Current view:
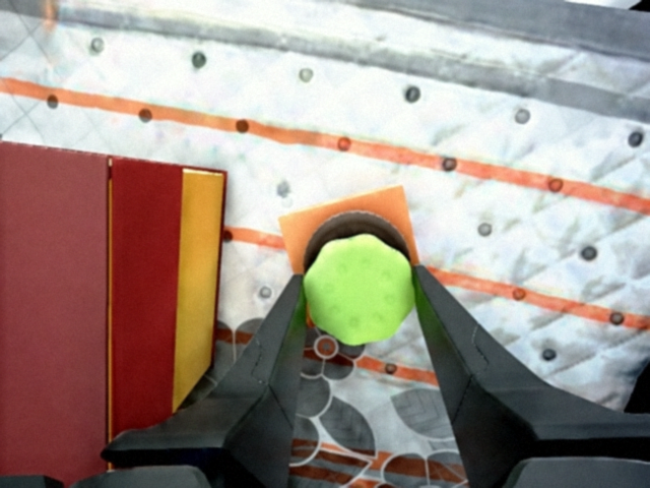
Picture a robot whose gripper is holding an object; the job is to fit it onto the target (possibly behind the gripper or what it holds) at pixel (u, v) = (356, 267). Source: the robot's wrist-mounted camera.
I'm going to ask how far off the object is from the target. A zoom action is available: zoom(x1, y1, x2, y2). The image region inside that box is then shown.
zoom(210, 180, 480, 450)
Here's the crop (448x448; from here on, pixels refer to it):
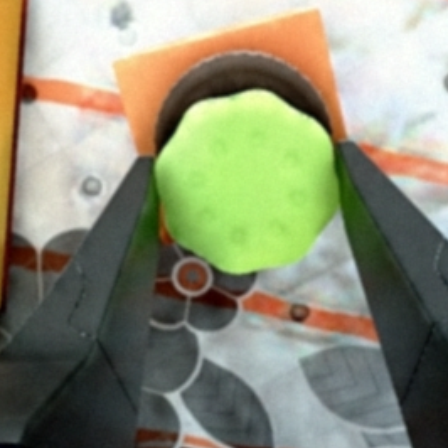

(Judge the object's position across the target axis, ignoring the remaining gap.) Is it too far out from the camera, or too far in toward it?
Too far out from the camera, 8.1 mm.

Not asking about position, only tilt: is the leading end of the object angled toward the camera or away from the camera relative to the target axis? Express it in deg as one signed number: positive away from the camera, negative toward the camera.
1
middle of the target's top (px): (242, 145)
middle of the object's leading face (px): (245, 177)
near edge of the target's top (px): (234, 56)
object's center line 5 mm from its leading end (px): (246, 183)
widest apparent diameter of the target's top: 178 px
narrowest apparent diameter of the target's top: 170 px
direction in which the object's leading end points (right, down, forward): [0.08, -0.16, 0.98]

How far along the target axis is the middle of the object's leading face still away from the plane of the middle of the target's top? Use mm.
Unclear from nearly end-on: roughly 0 to 8 mm. A side view would help.
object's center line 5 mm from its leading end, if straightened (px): (246, 183)
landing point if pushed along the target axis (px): (245, 174)
